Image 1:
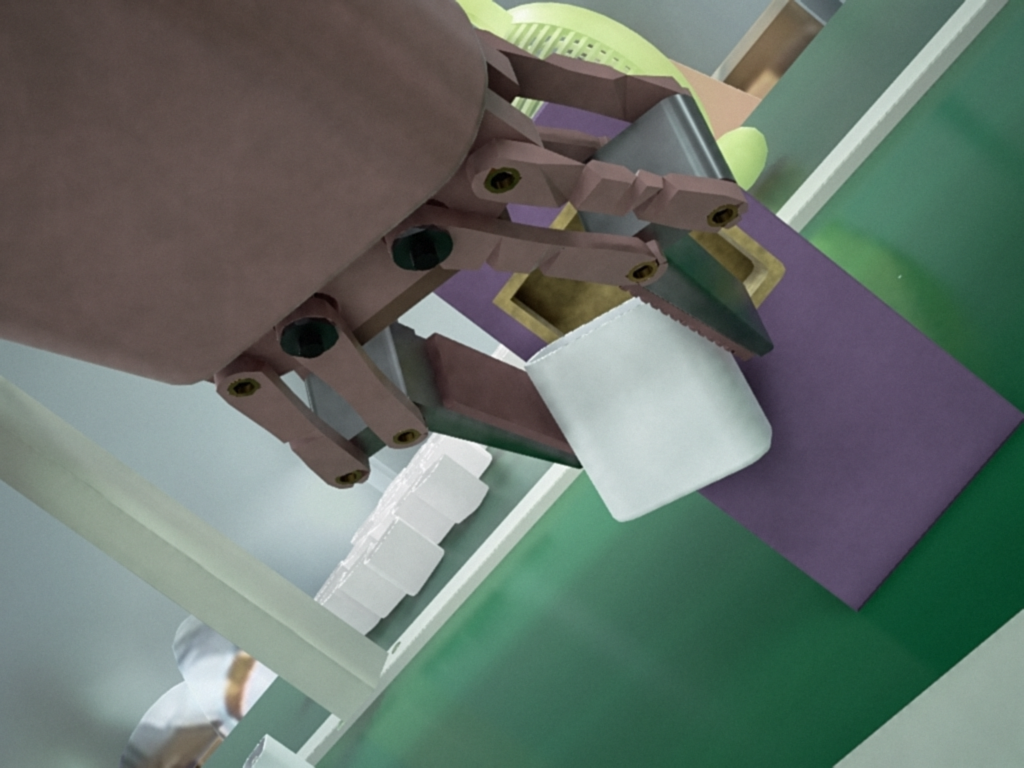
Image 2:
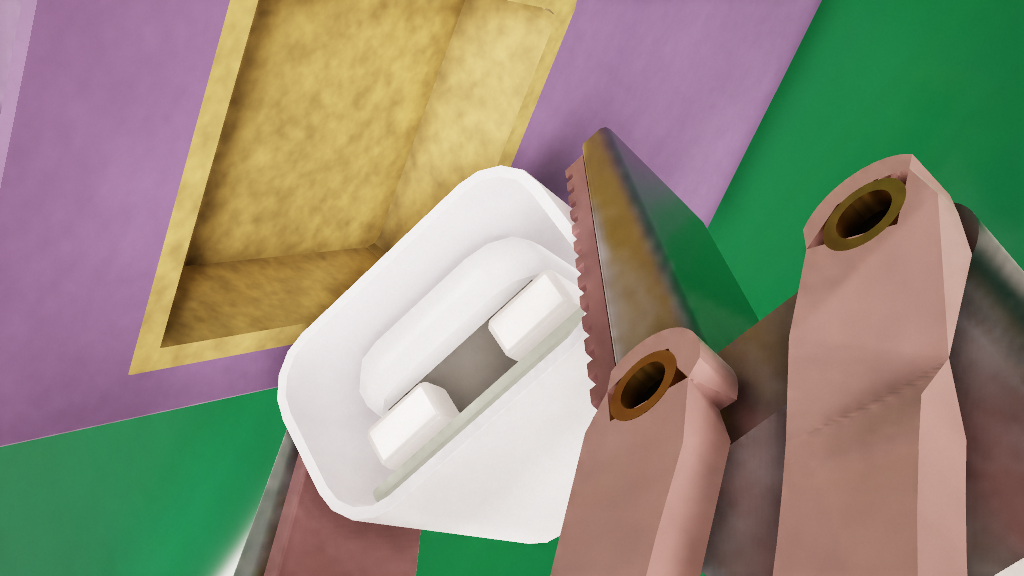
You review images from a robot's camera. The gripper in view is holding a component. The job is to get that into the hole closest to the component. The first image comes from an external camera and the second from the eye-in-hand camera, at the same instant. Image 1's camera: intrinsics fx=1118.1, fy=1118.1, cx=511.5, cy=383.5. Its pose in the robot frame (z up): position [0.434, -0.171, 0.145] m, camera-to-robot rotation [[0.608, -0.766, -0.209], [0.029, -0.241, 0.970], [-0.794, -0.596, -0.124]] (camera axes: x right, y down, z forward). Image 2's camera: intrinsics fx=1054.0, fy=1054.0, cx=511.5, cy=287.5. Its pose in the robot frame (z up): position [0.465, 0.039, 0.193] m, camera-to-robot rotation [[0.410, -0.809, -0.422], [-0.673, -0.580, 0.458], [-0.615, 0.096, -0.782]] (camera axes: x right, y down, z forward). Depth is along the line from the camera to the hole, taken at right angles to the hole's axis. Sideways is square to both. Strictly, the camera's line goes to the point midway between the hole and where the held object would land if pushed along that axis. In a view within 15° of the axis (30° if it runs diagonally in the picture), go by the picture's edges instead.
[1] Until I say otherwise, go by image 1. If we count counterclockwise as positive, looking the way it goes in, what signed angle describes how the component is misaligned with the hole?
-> -21.8°

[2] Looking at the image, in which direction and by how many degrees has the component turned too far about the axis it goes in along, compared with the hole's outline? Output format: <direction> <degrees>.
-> clockwise 21.8

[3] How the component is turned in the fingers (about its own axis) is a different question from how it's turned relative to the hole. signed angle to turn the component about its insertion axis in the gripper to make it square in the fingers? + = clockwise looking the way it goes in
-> -6.2°

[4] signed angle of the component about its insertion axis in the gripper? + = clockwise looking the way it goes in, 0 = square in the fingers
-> +6.2°

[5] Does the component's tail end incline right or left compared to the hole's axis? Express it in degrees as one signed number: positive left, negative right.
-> 15.4

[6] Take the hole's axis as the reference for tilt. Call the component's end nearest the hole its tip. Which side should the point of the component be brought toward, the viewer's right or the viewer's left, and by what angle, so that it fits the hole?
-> The viewer's left, 15.4°

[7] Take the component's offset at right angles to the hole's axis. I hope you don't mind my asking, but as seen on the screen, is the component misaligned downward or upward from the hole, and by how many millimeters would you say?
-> Downward, 25 mm

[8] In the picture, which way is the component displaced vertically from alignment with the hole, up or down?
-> Down

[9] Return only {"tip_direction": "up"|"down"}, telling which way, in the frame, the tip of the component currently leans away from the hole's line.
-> {"tip_direction": "up"}
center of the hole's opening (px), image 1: (641, 284)
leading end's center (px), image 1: (657, 384)
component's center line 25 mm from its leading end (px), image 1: (643, 410)
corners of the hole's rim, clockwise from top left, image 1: (623, 150), (772, 269), (657, 412), (509, 299)
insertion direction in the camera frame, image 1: [-0.01, -0.19, 0.98]
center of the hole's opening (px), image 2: (375, 164)
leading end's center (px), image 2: (471, 307)
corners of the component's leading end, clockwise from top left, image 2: (278, 354), (483, 160), (629, 268), (463, 416)
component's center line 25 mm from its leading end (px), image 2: (561, 443)
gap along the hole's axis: 10 mm
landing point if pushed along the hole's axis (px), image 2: (424, 270)
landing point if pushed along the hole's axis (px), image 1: (652, 377)

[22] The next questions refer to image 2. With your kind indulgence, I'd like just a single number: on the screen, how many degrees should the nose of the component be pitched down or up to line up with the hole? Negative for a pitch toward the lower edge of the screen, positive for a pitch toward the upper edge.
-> -15.5°

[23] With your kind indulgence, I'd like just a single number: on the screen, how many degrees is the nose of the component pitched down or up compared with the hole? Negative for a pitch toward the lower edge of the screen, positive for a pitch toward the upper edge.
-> +15.5°
